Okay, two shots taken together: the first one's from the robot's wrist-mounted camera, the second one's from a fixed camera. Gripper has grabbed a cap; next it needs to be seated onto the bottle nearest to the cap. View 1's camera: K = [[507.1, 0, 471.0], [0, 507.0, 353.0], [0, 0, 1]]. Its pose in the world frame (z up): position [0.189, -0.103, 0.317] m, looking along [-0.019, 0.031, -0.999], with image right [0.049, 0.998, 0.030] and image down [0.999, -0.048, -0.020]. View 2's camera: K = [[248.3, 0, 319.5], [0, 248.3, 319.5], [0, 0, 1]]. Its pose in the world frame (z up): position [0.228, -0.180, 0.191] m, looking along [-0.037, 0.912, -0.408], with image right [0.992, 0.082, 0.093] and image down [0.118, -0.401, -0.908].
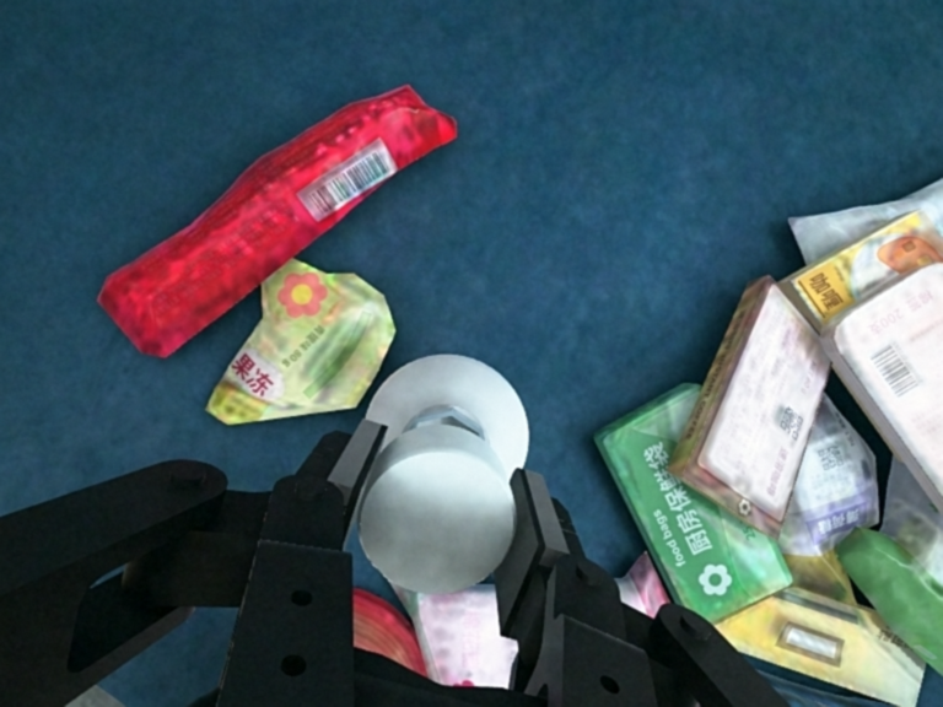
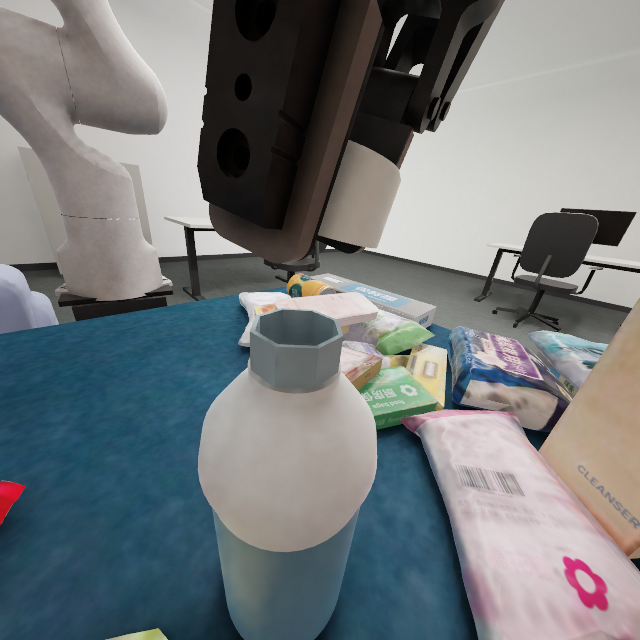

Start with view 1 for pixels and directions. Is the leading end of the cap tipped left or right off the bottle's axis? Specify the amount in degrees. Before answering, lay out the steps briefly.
Leading end at (438, 491)
10 mm back along its center line: (437, 510)
If it were straight, that would be at (436, 502)
The difference has a component of 1.0 px right
At about 4.22 px/mm, that's 1.0 / 4.22 = 0.2 mm
Its back end leans asin(0.2 / 10) = 1° that way, so its leading end points left
Final answer: 1° left
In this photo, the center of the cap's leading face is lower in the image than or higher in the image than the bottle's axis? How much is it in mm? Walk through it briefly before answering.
Leading end at (438, 491), bottle at (443, 458)
Gap along the axis ≈ 30.2 mm
Pushed straight on, it lands at (441, 467)
Its miss has a component of 9.0 px toward the bottom of the picture
Scale that way ≈ 3.17 px/mm
Offset = 9.0 / 3.17 = 2.8 mm
Final answer: 2.8 mm lower
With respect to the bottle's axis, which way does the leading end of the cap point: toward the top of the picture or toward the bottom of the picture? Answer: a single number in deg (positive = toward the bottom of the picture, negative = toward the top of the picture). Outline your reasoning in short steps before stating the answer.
Leading end at (438, 491)
10 mm back along its center line: (437, 510)
If it were straight, that would be at (436, 502)
The difference has a component of 7.8 px toward the bottom of the picture
At about 4.24 px/mm, that's 7.8 / 4.24 = 1.8 mm
Its back end leans asin(1.8 / 10) = 10° that way, so its leading end points toward the top of the picture
Final answer: -10
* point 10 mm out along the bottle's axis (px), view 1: (442, 465)
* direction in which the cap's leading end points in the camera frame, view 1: [-0.05, -0.16, 0.98]
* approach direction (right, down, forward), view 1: [-0.03, 0.02, 1.00]
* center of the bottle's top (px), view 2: (297, 325)
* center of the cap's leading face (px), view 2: (313, 227)
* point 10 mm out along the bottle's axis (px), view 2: (299, 295)
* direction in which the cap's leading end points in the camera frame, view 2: [-0.28, 0.88, 0.39]
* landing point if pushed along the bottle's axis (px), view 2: (306, 327)
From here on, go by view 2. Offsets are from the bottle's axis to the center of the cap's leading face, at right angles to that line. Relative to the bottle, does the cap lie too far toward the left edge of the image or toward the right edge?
It lies too far toward the right edge.
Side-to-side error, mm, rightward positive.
2.7 mm
